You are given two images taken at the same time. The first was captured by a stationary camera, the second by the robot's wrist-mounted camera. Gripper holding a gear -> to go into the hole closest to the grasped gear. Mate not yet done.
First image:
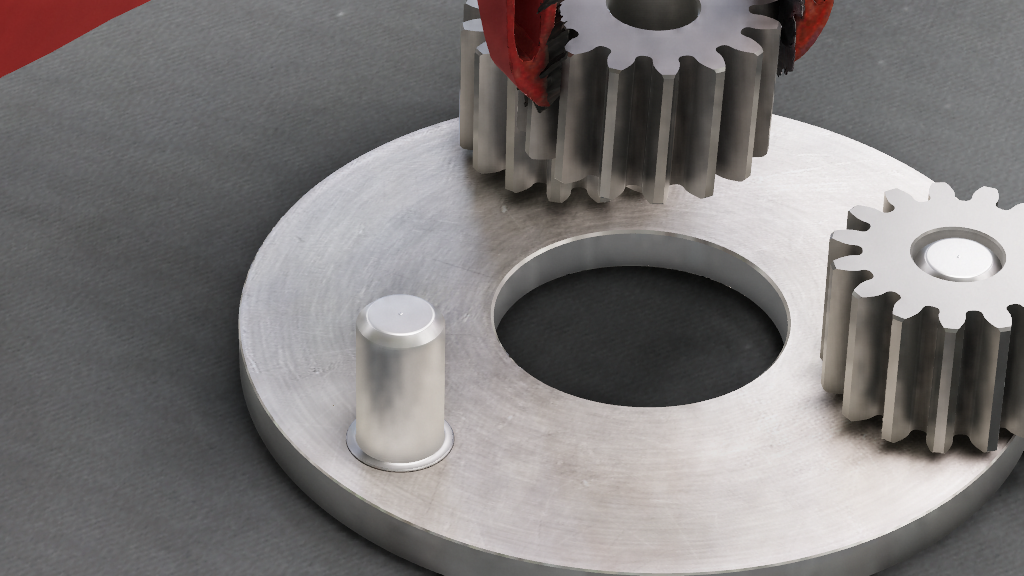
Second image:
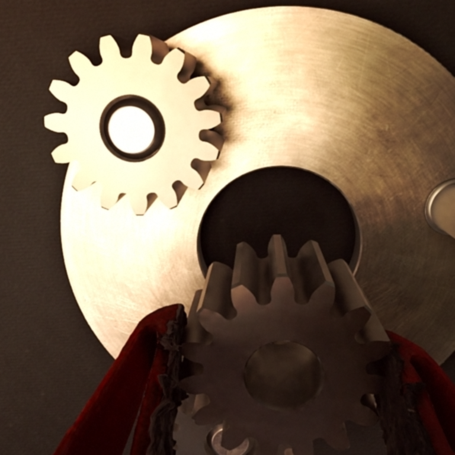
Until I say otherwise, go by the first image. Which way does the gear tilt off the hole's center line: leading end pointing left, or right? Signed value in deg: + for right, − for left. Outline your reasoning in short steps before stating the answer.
Leading end at [642, 132]
20 mm back along its center line: [651, 32]
If it were straight, that would be at [647, 31]
The difference has a component of 3.6 px right
At about 6.08 px/mm, that's 3.6 / 6.08 = 0.6 mm
Its back end leans asin(0.6 / 20) = 2° that way, so its leading end points left
So: -2

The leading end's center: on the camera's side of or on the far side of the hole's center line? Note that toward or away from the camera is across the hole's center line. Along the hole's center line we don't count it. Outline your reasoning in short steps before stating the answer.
The first image: leading end at [642, 132], hole at [641, 315]
The second image: leading end at [278, 316], hole at [278, 247]
Let g be the gap along the axis, d the offset away from the first image's camera, and s the offset to the right in the first image
s ≈ -1.1 mm
In the first image it looks 30.7 mm out along the axis: 0.81 g + 0.59 d = 30.7
In the second image it looks -3.3 mm across the axis (right is positive): -0.66 d - 0.75 s = -3.3
Solving: g = 33.3 mm, d = 6.2 mm
So: Far side
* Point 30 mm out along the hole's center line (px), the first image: [647, 170]
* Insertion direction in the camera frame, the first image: [-0.02, 0.81, 0.59]
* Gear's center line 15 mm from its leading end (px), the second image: [281, 348]
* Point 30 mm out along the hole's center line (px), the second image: [286, 288]
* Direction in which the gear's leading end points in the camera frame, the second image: [0.06, -0.28, 0.96]
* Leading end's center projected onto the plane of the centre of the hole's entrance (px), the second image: [271, 265]
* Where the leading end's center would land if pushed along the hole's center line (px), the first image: [635, 294]
